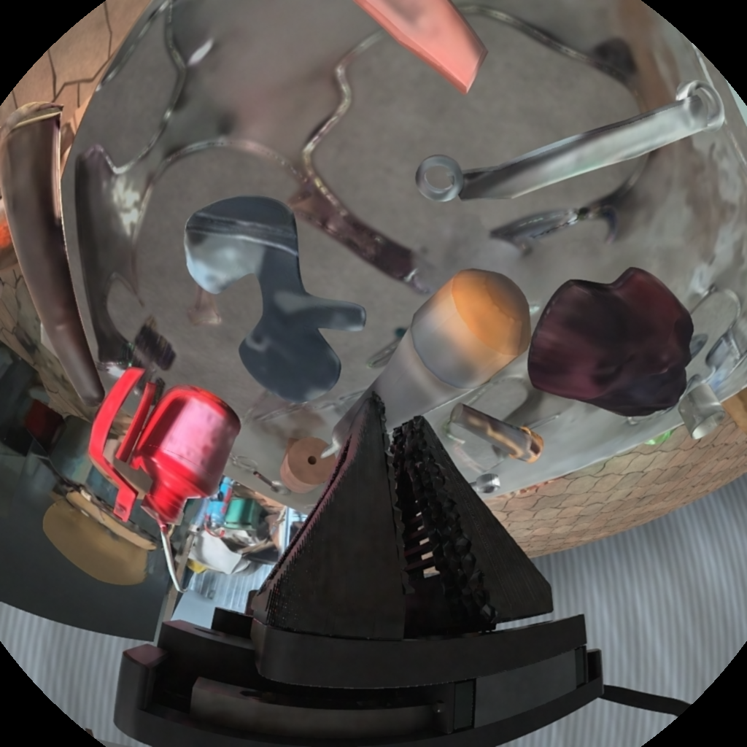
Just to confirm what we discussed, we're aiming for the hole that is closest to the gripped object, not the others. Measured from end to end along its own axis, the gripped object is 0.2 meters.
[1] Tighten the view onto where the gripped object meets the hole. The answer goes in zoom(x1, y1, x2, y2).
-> zoom(280, 410, 380, 510)
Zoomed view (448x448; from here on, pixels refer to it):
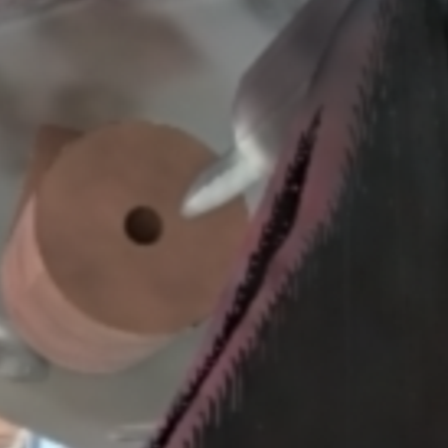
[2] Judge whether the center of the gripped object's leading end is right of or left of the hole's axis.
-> Right
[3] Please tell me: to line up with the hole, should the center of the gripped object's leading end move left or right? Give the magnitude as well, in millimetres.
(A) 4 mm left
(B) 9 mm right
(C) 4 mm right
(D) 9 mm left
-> A
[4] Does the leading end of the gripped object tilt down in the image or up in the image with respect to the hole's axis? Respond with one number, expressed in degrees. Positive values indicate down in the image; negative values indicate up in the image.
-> -4
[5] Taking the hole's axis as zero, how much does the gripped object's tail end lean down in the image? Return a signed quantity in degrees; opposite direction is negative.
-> +4
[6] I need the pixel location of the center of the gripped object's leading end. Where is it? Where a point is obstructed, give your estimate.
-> (187, 209)
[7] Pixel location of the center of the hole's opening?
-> (143, 226)
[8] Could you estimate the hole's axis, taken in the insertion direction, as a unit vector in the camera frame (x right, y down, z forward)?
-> [-0.37, 0.46, 0.81]
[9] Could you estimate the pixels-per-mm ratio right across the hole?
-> 5.4
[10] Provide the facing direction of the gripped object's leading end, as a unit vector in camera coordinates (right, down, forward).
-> [-0.35, 0.40, 0.85]
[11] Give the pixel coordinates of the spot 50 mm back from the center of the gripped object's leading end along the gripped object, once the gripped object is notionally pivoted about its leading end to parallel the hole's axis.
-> (267, 129)
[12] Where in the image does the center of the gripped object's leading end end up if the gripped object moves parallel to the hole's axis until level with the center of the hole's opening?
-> (164, 232)
